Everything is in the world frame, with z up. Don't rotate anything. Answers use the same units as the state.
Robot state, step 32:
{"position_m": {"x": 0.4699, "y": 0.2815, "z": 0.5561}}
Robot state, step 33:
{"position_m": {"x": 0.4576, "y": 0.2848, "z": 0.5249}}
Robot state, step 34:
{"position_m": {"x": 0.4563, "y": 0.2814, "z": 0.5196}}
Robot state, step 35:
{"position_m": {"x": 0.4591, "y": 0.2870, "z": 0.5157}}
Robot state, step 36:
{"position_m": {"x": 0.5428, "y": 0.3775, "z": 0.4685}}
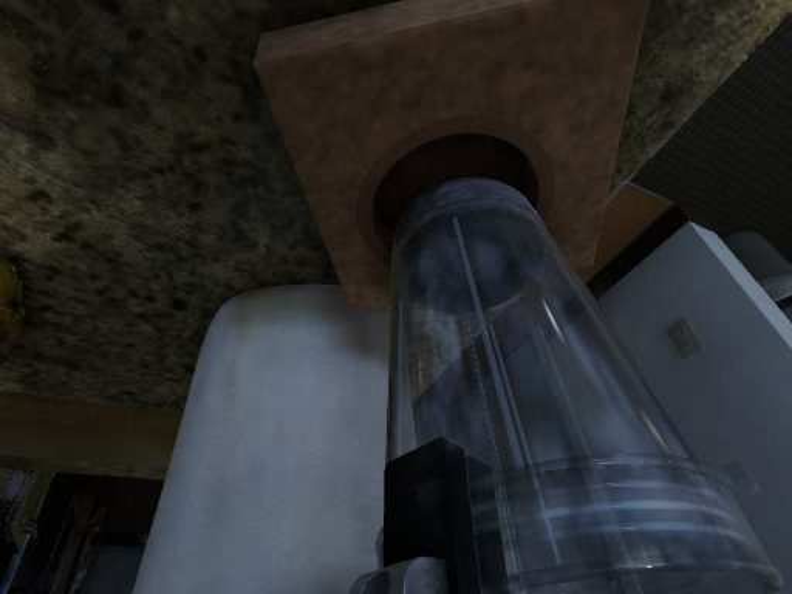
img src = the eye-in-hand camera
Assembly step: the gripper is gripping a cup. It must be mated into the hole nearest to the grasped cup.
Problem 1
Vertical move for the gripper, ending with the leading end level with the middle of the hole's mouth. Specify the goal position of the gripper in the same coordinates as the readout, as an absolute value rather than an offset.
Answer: {"x": 0.5428, "y": 0.3775, "z": 0.4668}
